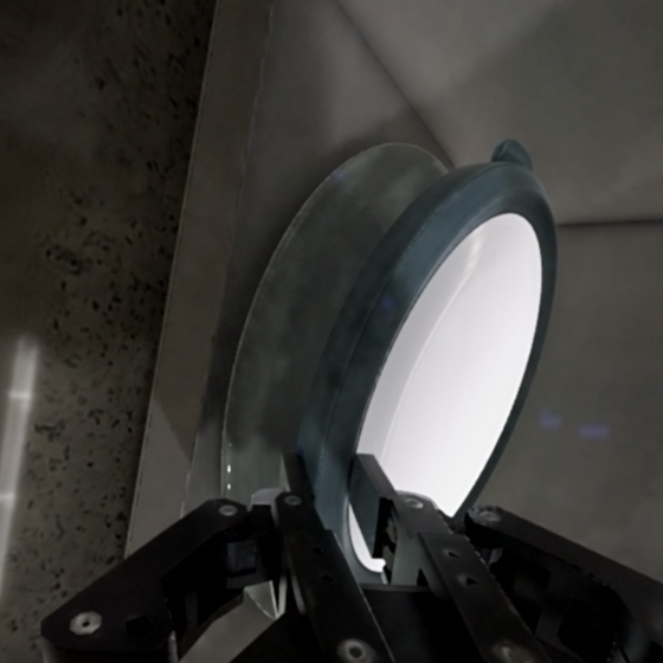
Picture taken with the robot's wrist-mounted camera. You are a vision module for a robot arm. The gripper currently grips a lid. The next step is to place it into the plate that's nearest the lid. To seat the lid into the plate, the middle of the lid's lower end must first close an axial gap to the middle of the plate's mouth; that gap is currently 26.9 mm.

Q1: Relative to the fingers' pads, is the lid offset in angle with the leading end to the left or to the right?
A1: left

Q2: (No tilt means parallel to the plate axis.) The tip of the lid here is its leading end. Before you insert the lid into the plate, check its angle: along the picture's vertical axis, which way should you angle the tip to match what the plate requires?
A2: Down

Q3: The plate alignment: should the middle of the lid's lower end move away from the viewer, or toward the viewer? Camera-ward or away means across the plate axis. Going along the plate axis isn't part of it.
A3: away

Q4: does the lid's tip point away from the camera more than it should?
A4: yes

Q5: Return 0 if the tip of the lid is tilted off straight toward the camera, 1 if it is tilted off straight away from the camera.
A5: 1

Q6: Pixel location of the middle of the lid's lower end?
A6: (437, 393)

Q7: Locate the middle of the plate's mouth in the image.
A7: (392, 405)

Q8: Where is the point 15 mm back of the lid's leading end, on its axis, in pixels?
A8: (465, 402)

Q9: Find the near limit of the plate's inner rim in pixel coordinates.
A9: (254, 381)

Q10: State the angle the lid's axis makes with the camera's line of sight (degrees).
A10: 69°

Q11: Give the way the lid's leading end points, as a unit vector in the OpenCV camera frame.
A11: [-0.68, -0.34, 0.65]

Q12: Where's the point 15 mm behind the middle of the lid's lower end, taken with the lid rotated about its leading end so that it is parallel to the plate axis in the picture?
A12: (466, 399)

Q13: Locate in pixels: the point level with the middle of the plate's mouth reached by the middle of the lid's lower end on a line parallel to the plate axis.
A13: (389, 384)

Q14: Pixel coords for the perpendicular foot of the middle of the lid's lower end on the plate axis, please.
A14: (438, 415)
